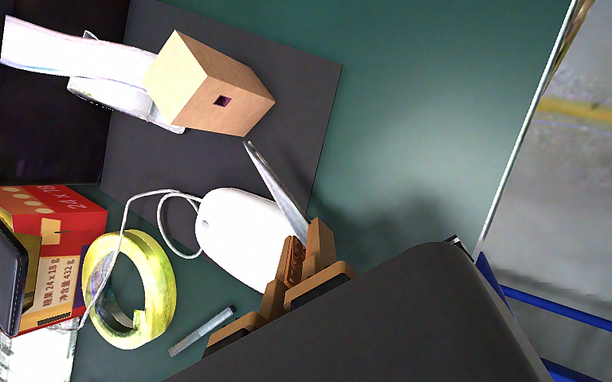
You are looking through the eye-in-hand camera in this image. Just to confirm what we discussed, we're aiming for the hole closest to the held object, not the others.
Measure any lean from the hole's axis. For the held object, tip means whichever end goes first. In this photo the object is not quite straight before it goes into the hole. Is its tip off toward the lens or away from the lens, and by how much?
Toward the lens, 10°
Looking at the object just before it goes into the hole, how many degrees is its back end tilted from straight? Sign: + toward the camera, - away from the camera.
-10°
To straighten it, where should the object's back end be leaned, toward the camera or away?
It should be leaned toward the camera.
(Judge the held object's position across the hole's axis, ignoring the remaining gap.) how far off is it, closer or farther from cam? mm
closer, 2.8 mm
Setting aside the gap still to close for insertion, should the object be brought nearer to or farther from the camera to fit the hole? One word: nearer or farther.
farther
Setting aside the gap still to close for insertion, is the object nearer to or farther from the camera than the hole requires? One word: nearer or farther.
nearer
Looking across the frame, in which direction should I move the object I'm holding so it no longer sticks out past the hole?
To the right.
